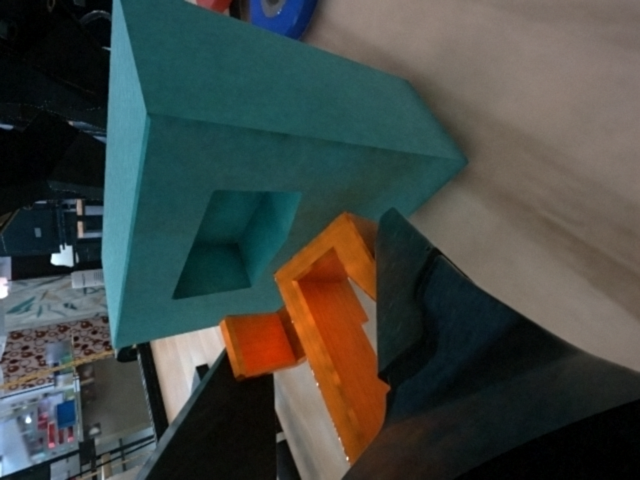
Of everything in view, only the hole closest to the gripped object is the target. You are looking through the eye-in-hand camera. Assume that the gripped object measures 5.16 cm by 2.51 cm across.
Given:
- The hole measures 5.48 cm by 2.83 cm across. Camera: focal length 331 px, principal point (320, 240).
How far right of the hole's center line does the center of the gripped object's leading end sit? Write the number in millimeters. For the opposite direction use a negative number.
15
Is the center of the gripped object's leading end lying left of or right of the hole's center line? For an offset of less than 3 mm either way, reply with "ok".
right
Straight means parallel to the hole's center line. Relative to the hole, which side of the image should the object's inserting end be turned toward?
Right
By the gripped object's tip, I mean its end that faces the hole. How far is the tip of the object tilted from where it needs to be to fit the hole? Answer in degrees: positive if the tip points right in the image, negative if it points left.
-2°
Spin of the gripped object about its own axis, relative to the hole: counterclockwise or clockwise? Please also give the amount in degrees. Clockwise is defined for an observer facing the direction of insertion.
18° clockwise
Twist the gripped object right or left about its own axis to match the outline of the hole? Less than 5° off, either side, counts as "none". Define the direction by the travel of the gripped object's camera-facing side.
left
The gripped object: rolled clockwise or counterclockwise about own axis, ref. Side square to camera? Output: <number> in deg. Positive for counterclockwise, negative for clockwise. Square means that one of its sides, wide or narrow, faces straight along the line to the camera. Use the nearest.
35
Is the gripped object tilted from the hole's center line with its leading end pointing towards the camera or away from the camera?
away
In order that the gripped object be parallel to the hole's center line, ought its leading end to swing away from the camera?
no
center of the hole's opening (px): (237, 252)
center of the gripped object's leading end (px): (303, 275)
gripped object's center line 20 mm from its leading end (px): (333, 341)
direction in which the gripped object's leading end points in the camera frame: [-0.40, -0.80, 0.44]
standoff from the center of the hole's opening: 14 mm
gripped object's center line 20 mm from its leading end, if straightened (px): (330, 343)
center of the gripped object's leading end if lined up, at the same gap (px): (251, 294)
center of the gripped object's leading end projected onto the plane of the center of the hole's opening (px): (287, 235)
